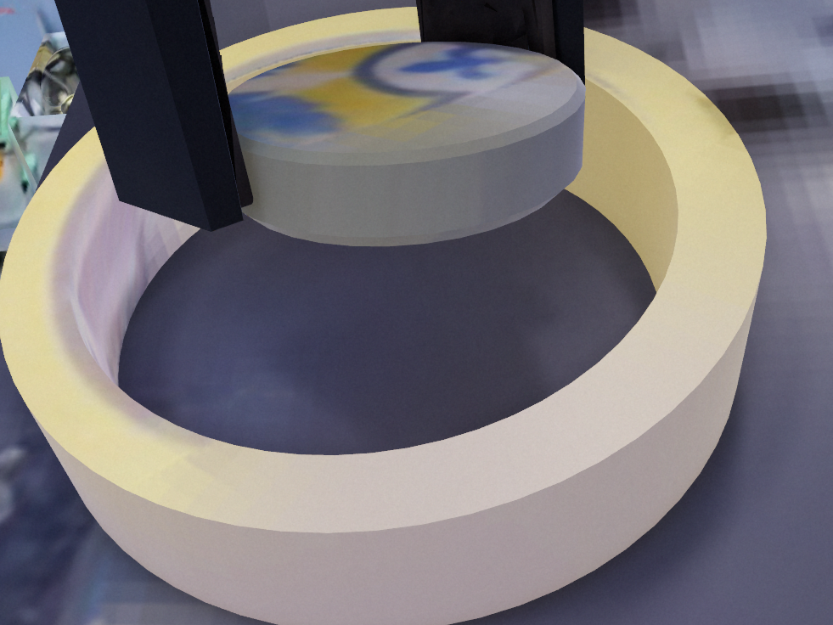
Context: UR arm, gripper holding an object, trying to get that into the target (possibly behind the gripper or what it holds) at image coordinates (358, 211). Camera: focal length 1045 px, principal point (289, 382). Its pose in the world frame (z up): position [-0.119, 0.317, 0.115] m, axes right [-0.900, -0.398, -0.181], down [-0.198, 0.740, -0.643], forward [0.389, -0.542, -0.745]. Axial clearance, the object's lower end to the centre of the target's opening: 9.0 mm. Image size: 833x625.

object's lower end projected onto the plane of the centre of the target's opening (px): (406, 231)

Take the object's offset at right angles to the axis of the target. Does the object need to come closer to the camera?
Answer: No.

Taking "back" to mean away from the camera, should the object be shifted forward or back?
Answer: back

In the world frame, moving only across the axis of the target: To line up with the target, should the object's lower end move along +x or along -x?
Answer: +x

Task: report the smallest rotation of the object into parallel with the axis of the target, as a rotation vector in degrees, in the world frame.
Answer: [-17, -3, 0]

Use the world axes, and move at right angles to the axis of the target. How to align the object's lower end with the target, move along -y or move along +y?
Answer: -y
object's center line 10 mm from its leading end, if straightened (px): (390, 110)
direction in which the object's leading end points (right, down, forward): [0.10, 0.84, 0.53]
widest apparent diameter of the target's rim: 617 px
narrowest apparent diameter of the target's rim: 403 px
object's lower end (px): (399, 177)
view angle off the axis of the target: 50 degrees
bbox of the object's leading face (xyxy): [229, 120, 577, 252]

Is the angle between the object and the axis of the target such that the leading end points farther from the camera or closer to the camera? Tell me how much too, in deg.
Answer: closer, 17 degrees

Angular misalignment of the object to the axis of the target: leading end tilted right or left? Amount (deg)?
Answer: left, 5 degrees

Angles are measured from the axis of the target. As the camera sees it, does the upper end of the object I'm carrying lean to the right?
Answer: Yes
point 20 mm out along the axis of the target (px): (337, 85)
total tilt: 18 degrees
